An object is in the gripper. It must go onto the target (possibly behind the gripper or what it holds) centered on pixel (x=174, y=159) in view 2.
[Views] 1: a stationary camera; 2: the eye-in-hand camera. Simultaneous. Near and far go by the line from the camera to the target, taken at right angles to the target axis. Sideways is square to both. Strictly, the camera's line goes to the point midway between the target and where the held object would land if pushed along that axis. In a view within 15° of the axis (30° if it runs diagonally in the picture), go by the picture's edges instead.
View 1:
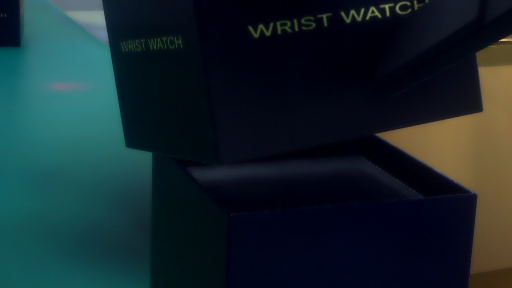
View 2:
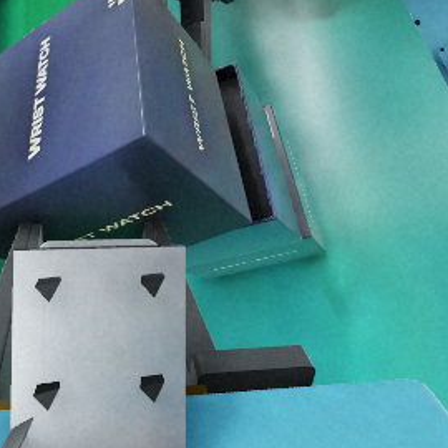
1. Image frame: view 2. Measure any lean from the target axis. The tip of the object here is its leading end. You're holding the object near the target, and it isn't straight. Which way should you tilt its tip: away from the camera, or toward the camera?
away
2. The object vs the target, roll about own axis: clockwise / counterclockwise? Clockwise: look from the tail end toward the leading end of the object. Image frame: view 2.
counterclockwise
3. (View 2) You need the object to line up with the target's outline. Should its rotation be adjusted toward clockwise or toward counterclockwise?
It should be adjusted toward clockwise.
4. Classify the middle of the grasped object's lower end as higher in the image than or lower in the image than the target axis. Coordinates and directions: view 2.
lower
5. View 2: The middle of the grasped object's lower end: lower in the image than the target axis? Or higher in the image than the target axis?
lower
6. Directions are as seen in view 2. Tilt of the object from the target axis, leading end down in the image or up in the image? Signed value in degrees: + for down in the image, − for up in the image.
3
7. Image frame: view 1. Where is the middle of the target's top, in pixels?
x=305, y=164
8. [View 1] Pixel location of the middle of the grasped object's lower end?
x=293, y=131
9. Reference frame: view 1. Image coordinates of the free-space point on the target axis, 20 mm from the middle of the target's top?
x=308, y=109
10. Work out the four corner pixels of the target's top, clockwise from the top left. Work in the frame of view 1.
x=150, y=138, x=364, y=125, x=480, y=194, x=228, y=216
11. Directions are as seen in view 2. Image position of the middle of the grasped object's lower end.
x=148, y=171
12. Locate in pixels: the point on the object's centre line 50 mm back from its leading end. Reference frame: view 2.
x=80, y=121
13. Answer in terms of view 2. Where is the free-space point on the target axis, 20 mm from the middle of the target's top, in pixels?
x=158, y=147
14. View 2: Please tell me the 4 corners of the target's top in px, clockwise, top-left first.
x=97, y=114, x=236, y=60, x=278, y=219, x=111, y=260
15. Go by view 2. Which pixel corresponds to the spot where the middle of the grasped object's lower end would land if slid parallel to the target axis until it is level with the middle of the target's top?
x=162, y=179
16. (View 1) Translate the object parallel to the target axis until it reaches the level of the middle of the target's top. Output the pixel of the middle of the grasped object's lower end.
x=291, y=173
